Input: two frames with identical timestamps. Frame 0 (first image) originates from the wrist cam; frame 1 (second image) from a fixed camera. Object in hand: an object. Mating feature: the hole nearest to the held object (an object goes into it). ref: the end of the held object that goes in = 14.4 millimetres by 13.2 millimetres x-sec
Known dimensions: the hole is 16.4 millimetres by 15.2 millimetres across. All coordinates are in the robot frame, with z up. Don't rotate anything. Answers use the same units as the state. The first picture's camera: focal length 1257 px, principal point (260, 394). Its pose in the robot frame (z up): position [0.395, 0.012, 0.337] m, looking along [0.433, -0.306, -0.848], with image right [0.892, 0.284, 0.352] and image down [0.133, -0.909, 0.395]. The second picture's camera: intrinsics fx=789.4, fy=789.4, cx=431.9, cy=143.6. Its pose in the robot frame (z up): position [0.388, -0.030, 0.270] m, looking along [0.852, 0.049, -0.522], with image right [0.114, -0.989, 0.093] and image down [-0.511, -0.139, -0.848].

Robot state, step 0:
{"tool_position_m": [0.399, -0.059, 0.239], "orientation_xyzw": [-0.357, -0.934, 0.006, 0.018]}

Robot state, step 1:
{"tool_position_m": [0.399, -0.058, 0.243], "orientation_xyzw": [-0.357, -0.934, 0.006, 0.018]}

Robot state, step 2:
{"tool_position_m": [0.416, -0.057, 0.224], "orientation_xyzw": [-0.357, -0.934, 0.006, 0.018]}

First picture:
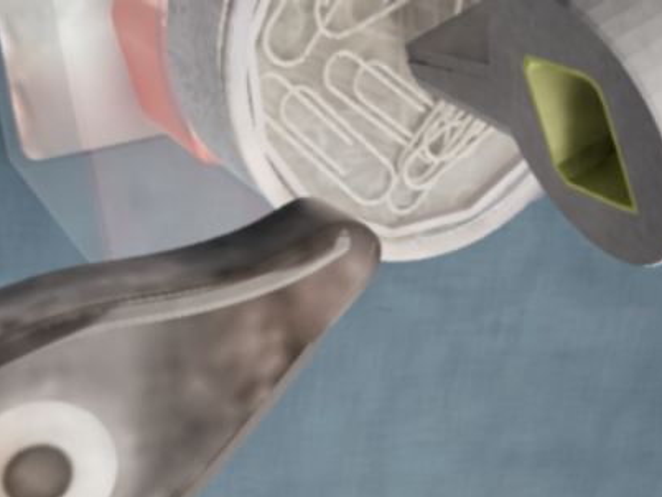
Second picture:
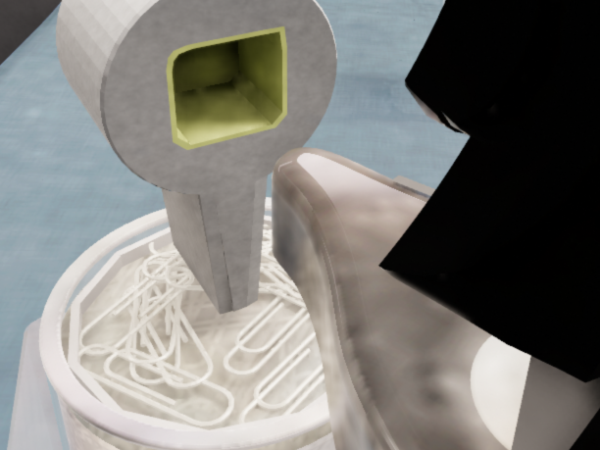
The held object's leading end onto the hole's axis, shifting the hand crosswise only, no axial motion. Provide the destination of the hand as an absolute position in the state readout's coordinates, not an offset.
[0.420, -0.061, 0.222]
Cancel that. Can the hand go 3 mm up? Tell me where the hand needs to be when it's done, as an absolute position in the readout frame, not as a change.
[0.416, -0.057, 0.227]
